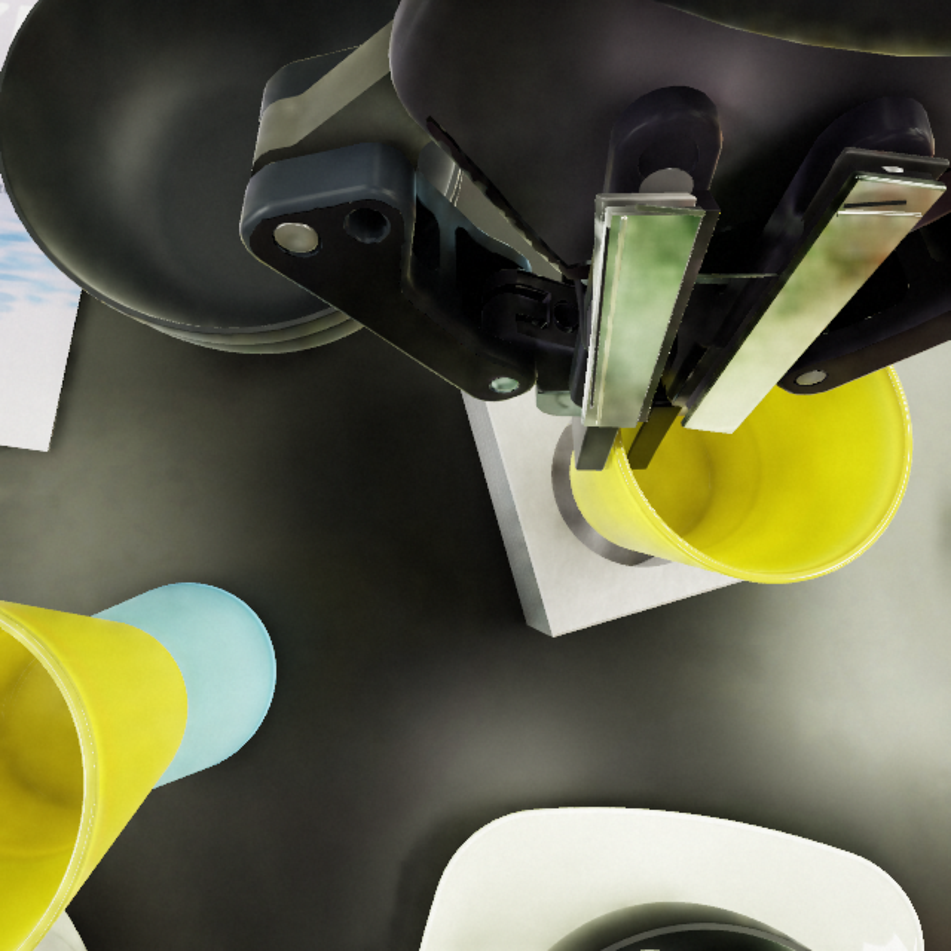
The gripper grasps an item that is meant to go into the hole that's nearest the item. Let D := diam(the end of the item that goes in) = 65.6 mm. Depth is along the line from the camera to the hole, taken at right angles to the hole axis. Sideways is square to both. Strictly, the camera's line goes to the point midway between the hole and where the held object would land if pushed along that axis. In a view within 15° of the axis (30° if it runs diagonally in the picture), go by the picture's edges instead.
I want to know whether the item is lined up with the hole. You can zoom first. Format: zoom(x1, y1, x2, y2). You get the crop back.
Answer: zoom(430, 260, 820, 650)
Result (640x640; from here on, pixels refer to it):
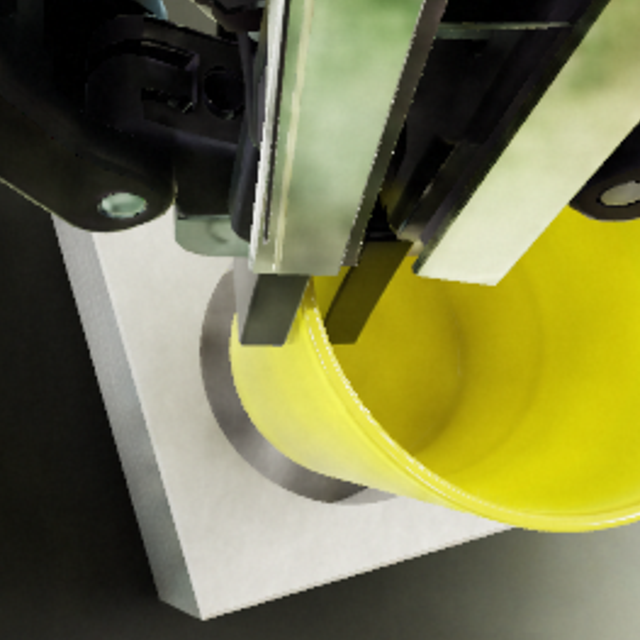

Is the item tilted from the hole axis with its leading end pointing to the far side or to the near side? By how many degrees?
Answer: near side, 2.9°
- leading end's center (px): [348, 355]
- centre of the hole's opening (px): [345, 356]
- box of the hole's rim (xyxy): [199, 212, 488, 504]
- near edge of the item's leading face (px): [241, 405]
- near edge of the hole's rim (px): [214, 416]
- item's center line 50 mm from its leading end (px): [450, 309]
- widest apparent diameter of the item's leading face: 247 px
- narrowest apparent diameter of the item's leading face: 230 px
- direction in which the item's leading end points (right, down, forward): [-0.12, 0.17, 0.98]
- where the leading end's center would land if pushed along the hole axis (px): [345, 356]
